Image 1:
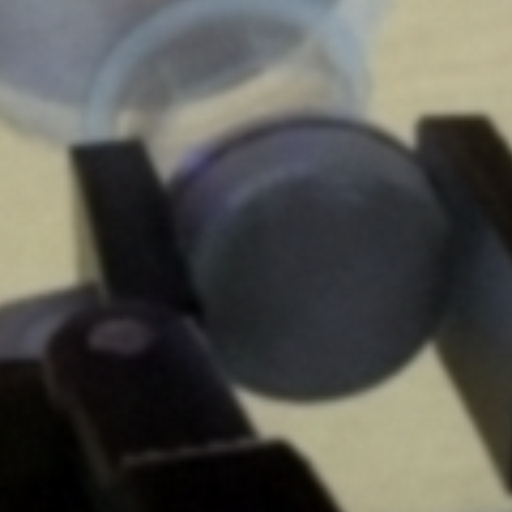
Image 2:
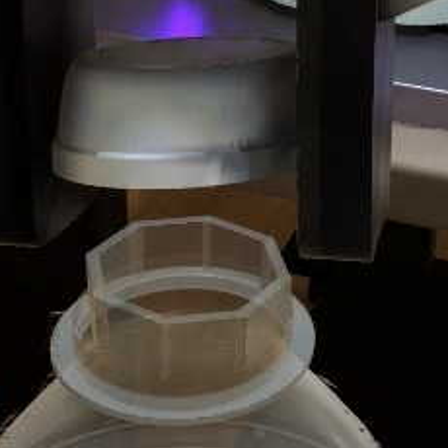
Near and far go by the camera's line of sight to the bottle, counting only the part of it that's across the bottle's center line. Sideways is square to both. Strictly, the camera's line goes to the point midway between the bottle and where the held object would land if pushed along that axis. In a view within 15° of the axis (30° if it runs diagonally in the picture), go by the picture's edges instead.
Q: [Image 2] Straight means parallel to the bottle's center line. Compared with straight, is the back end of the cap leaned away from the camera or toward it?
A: Away from the camera
